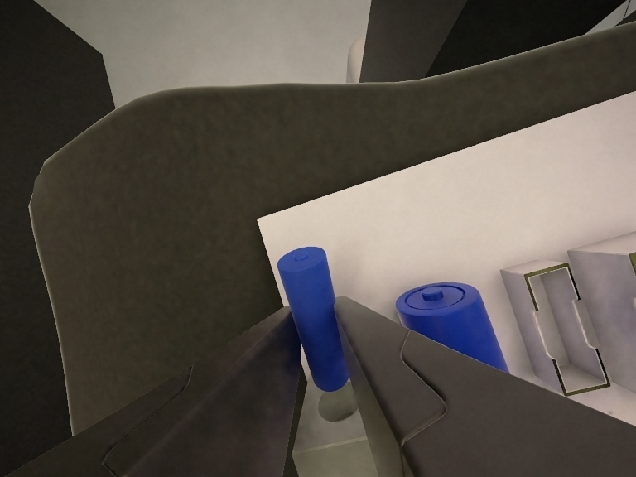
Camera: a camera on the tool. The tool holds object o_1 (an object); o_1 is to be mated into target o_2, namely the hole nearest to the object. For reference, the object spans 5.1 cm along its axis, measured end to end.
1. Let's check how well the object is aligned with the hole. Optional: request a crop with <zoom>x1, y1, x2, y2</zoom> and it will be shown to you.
<zoom>200, 237, 440, 477</zoom>
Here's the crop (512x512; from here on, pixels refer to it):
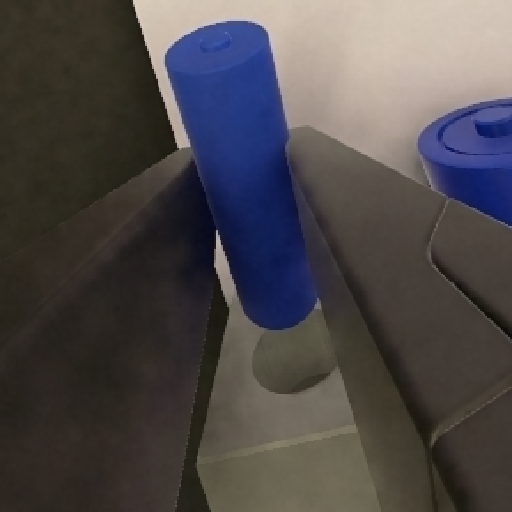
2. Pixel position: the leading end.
(279, 288)
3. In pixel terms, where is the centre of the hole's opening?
(297, 346)
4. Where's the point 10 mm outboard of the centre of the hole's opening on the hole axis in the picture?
(279, 292)
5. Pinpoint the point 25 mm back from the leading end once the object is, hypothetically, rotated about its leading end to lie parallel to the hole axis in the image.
(235, 154)
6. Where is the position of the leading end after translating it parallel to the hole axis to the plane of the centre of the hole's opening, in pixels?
(298, 345)
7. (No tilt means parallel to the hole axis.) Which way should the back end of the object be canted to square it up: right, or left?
It should be canted left.
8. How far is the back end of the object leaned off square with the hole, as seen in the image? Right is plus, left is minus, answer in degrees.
2°
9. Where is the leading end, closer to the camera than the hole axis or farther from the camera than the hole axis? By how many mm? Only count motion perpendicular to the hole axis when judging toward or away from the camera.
0.1 mm farther
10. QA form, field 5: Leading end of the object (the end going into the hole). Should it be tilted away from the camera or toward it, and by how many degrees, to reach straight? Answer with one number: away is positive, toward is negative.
-23°
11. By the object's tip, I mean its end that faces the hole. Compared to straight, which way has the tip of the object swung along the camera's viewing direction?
Away from the camera
